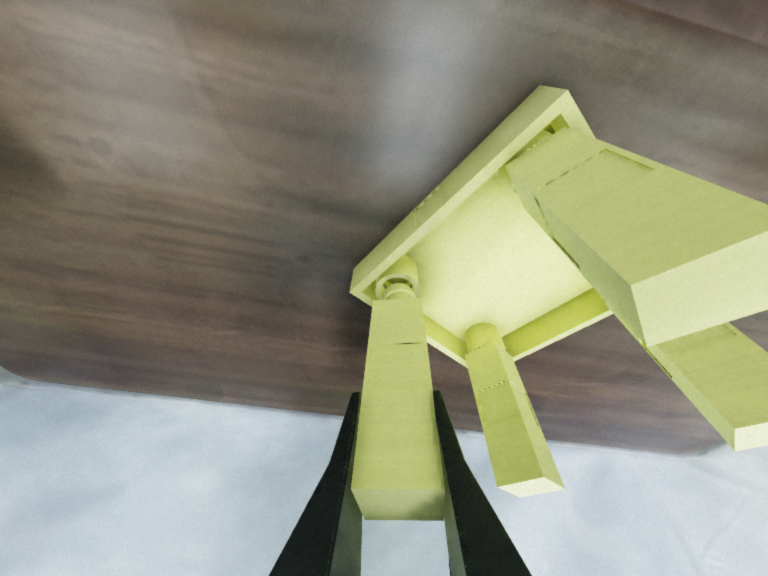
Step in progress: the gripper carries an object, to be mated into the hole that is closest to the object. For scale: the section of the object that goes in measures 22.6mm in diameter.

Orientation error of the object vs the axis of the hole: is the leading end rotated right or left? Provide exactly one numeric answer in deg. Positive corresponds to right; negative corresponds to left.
1
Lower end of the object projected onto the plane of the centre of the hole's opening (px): (398, 290)
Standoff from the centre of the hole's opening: 4.0 mm
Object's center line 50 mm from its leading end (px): (398, 346)
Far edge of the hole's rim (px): (397, 303)
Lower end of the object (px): (398, 294)
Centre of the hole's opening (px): (397, 291)
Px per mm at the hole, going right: 1.4
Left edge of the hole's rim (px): (380, 291)
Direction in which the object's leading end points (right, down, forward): [0.04, -0.57, 0.82]
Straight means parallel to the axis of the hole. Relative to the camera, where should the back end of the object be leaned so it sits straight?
Away from the camera
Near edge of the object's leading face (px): (398, 282)
